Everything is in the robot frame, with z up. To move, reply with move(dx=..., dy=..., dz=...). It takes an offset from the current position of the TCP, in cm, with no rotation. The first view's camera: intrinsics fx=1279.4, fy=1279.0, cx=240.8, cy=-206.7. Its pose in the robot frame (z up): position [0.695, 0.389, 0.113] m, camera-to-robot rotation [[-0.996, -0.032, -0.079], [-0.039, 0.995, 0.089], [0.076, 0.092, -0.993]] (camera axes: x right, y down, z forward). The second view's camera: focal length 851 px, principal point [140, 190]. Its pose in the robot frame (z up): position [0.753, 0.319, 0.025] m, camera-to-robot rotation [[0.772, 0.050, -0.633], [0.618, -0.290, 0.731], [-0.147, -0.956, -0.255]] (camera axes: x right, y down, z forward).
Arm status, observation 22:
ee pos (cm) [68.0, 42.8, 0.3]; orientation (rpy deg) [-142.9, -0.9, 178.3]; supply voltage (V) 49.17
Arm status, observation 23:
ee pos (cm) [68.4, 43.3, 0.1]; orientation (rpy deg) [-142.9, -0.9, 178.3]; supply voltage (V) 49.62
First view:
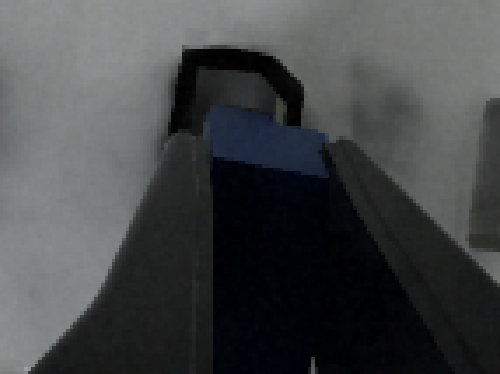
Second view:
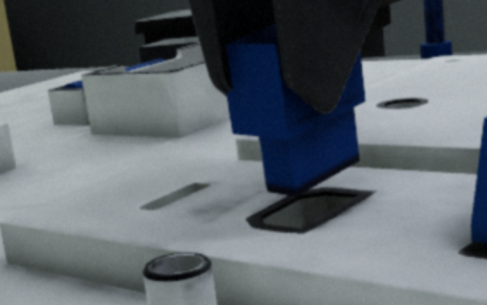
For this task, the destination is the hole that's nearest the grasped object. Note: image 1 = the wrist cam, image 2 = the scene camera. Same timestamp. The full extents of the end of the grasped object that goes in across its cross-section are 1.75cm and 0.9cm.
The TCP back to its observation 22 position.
move(dx=-0.4, dy=-0.5, dz=0.2)

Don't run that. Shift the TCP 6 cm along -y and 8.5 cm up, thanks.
move(dx=0.0, dy=-6.0, dz=8.5)

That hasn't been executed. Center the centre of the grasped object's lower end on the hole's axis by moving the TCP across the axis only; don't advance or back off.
move(dx=0.0, dy=-0.2, dz=0.0)
